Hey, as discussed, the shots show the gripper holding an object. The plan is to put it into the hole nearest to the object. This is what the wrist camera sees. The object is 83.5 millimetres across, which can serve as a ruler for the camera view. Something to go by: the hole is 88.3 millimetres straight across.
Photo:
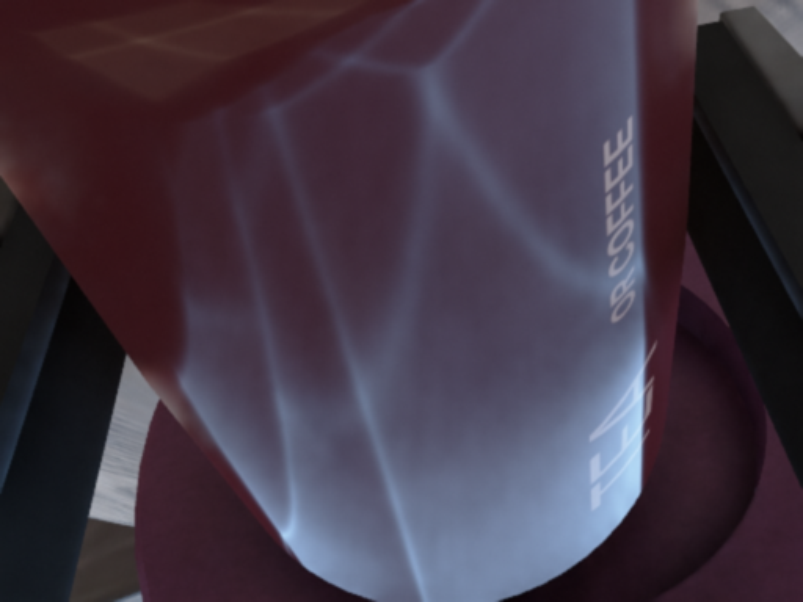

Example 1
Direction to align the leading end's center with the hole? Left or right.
Right

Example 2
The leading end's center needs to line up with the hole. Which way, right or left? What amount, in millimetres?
Right, 16.8 mm

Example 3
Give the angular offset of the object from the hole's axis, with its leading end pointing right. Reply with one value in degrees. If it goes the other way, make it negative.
-0.8

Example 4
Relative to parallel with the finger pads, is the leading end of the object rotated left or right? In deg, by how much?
Left, 0.5 degrees

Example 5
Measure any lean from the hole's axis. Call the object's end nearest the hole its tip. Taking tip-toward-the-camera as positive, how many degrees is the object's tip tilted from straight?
-12.3 degrees
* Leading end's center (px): [436, 374]
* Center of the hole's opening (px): [529, 402]
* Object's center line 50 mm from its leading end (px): [393, 228]
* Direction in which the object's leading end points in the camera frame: [0.15, 0.47, 0.87]
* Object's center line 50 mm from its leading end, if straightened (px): [380, 172]
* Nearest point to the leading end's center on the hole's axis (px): [523, 353]
